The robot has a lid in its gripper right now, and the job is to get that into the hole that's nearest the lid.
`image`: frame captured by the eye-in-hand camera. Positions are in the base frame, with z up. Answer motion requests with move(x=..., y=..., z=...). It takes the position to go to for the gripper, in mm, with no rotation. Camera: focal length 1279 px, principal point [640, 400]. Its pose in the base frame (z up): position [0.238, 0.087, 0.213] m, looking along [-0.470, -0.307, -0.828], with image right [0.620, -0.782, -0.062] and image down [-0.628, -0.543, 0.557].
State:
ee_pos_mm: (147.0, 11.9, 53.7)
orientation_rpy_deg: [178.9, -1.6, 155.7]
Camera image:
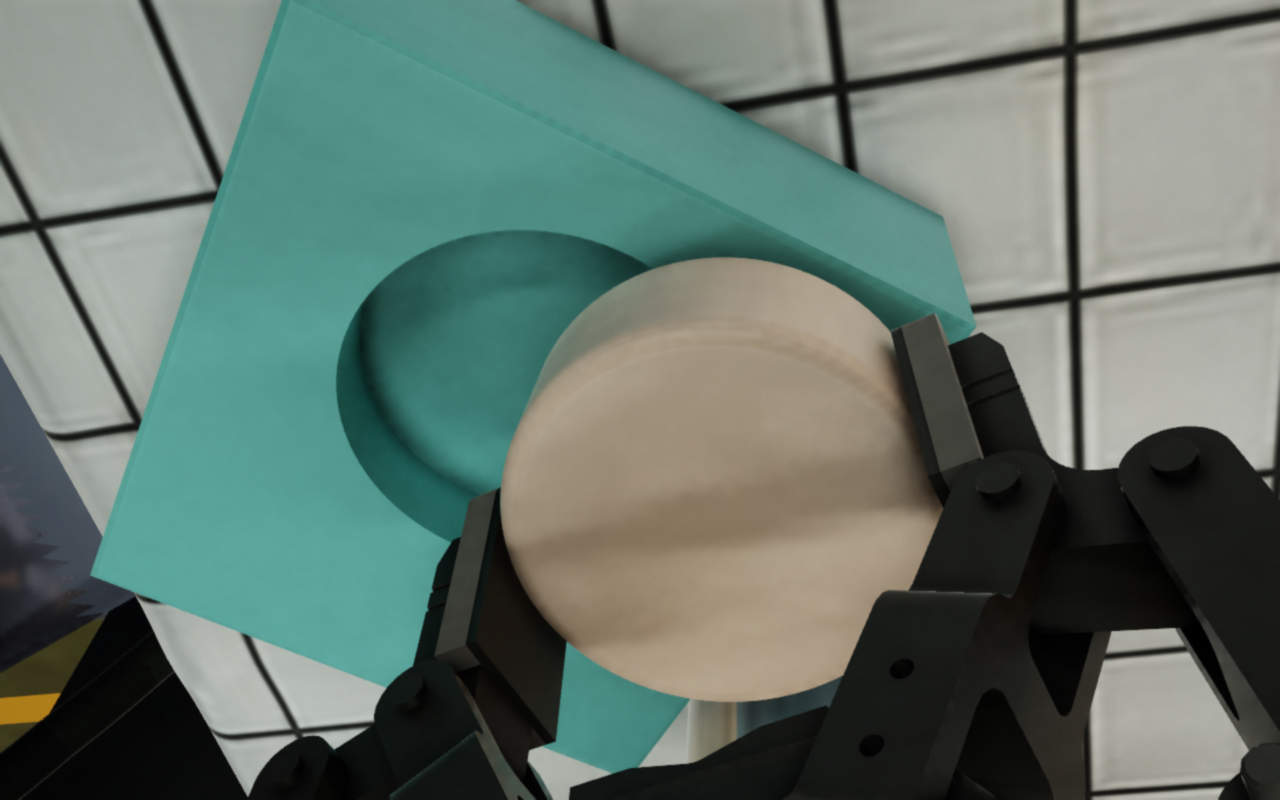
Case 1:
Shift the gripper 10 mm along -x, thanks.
move(x=137.0, y=11.9, z=53.7)

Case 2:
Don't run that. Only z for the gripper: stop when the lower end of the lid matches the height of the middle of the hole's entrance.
move(x=147.0, y=11.9, z=46.1)
